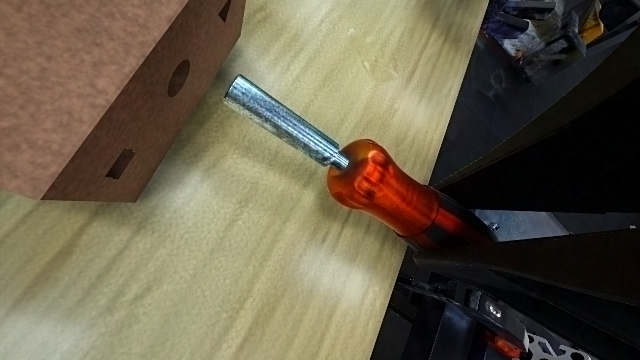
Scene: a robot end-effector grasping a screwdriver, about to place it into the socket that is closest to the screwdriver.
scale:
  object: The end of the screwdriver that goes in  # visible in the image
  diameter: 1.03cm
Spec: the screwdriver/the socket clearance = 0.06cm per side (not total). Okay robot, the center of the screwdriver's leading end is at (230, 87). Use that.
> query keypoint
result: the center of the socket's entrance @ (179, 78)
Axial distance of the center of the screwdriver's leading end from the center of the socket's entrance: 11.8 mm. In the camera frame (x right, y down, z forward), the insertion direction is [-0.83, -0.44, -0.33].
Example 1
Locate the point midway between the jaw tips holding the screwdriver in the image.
(420, 228)
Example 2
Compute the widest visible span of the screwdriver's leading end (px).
34
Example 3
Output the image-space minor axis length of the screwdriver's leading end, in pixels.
2
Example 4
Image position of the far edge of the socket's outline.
(185, 81)
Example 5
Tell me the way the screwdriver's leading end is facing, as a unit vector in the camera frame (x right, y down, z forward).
[-0.78, -0.47, -0.41]
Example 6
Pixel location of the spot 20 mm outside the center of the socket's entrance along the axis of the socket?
(246, 116)
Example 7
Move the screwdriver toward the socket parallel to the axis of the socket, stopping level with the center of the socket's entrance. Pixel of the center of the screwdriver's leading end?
(191, 64)
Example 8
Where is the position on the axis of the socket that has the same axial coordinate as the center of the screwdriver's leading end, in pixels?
(220, 102)
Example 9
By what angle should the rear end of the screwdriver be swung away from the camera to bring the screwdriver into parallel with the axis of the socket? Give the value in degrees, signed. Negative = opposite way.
-5
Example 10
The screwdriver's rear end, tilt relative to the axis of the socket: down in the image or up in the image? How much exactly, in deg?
3 degrees down
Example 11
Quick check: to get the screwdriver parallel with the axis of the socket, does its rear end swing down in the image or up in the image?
Up
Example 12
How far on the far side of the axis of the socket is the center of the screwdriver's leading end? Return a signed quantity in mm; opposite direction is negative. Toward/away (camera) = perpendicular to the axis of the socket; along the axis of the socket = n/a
+3.6
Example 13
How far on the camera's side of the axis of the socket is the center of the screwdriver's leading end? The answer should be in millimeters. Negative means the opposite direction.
-3.6
